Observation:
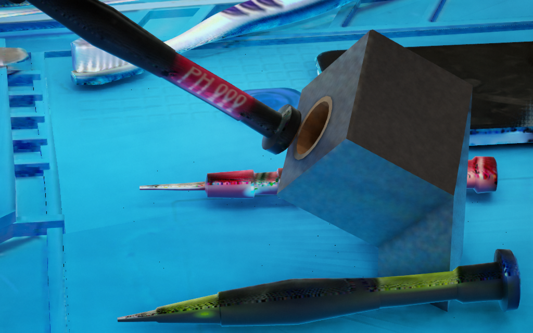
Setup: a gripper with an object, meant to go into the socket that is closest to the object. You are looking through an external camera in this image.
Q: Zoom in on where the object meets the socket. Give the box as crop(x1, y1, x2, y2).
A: crop(90, 43, 380, 333)
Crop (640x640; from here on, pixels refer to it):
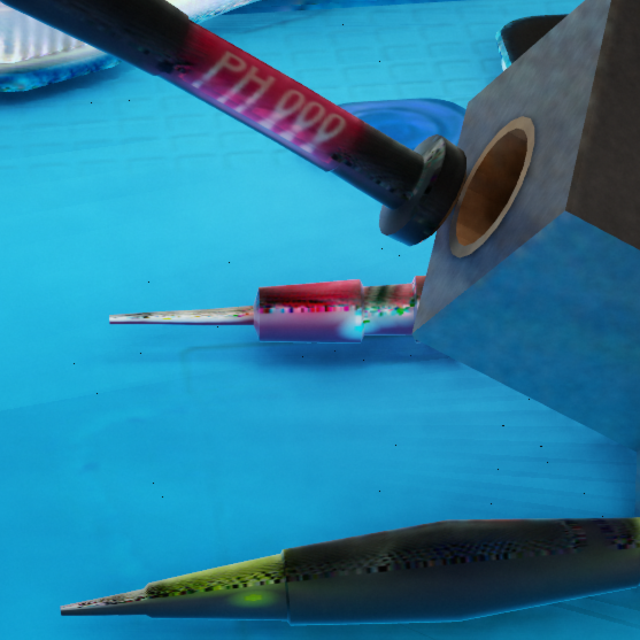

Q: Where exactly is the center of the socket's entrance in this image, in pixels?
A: (491, 186)

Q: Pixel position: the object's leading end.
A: (438, 200)

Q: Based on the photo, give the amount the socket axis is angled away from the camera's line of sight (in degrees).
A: 70.8°

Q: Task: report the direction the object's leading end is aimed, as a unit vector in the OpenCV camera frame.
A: [0.81, 0.47, 0.35]

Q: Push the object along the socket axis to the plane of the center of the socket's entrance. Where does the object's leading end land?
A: (457, 210)

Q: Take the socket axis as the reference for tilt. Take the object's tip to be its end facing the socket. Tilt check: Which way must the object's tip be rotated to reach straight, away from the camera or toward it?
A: The tip must be rotated 2.0° toward the camera.

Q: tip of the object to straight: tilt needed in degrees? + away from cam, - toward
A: -2.0°

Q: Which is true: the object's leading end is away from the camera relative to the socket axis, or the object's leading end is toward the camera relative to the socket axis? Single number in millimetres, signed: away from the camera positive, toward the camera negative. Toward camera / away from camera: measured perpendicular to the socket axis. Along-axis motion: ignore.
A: 7.2

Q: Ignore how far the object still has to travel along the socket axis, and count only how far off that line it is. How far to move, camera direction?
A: 7.2 mm toward the camera.
